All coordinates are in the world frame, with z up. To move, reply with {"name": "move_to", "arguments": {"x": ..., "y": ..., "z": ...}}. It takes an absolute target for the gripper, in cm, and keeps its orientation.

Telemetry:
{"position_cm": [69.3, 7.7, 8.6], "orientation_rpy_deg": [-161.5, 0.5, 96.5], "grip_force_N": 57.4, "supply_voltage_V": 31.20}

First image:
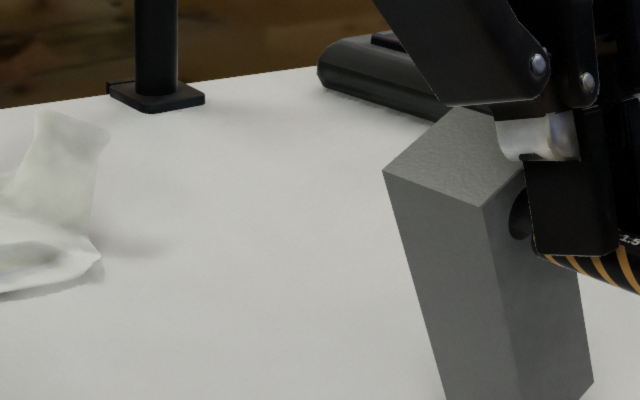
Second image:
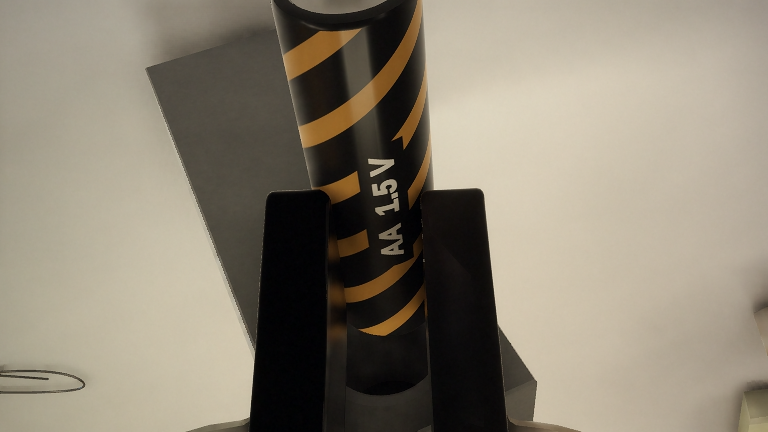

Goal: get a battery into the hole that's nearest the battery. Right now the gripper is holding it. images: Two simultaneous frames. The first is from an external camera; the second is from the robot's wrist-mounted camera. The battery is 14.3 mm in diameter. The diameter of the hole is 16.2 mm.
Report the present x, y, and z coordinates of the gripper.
[69.3, 7.7, 8.6]

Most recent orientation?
[-161.5, 0.5, 96.5]
